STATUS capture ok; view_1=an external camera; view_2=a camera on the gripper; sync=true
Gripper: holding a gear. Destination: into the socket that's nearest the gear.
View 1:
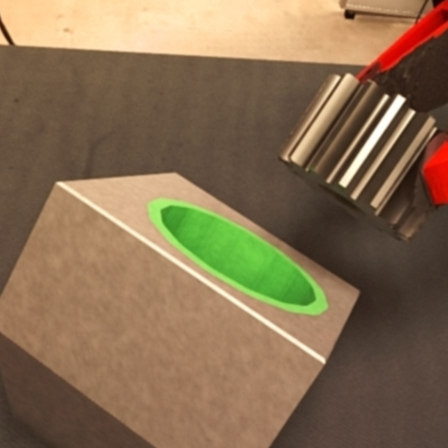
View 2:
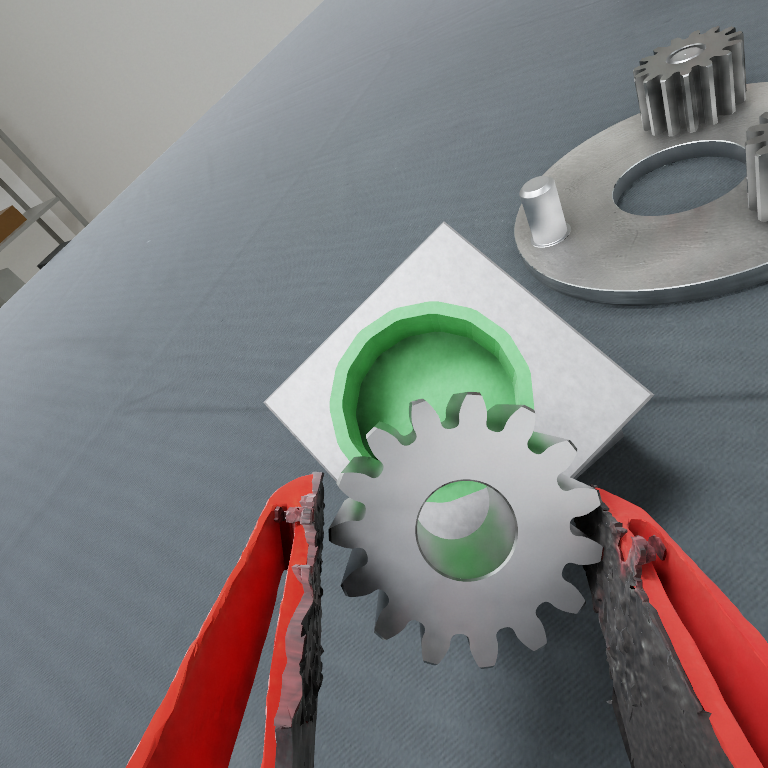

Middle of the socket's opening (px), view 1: (239, 252)
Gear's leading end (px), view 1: (342, 199)
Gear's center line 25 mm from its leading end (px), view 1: (395, 121)
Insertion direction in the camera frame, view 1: [-0.48, 0.83, 0.27]
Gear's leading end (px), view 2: (451, 500)
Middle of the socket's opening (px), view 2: (428, 398)
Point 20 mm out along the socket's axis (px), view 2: (418, 381)
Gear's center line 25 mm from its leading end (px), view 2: (465, 529)
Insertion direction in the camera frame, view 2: [0.18, 0.21, 0.96]
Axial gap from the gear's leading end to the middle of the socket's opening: 21.6 mm
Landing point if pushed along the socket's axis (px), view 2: (457, 501)
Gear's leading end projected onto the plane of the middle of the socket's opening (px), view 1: (300, 266)

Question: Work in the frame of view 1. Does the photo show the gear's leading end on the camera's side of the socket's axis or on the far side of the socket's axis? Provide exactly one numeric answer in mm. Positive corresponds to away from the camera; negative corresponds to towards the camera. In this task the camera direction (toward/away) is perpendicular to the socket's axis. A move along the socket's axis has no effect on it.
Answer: 20.7

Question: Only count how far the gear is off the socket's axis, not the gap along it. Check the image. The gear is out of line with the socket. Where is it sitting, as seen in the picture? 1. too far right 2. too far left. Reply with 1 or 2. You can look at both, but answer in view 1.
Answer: 1

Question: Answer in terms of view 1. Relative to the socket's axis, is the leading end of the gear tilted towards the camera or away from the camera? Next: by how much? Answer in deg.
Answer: Towards, 13 degrees

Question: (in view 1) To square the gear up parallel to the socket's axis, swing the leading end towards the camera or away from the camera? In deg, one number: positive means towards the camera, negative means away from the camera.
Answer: -13

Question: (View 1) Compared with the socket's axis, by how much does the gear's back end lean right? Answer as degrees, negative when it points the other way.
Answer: 3

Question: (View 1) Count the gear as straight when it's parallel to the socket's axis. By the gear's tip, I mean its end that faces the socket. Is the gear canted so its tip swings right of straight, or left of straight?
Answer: Left
